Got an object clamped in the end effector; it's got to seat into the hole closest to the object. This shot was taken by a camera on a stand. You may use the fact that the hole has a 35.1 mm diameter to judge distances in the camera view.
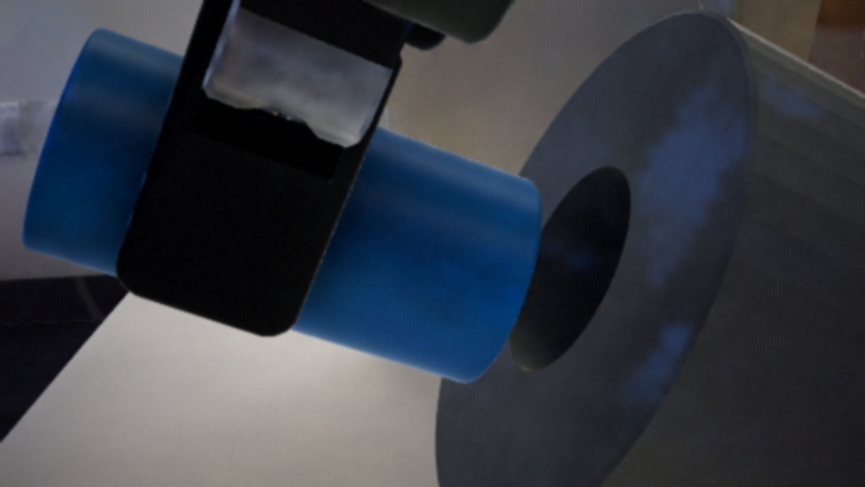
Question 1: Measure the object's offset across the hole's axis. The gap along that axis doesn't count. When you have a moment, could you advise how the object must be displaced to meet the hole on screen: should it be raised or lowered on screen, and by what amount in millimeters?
Raised, 6 mm
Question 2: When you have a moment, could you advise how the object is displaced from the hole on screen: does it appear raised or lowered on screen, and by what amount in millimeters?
Lowered, 6 mm
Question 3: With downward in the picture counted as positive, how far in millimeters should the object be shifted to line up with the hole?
-6 mm
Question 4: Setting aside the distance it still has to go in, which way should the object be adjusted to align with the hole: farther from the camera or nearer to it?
Farther
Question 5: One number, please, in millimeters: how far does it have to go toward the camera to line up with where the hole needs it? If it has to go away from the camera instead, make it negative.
-19 mm
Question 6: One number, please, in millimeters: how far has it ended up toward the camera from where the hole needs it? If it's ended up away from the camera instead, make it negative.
+19 mm
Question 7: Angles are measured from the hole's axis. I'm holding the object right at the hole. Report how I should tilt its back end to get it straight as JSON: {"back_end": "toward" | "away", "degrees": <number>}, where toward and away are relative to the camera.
{"back_end": "toward", "degrees": 2}
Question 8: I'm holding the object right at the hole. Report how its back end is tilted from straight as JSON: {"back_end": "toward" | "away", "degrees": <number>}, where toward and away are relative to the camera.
{"back_end": "away", "degrees": 2}
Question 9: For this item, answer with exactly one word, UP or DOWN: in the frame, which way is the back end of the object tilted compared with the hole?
DOWN
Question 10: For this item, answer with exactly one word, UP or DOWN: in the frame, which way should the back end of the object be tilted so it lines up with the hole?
UP
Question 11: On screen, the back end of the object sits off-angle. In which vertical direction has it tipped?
Down
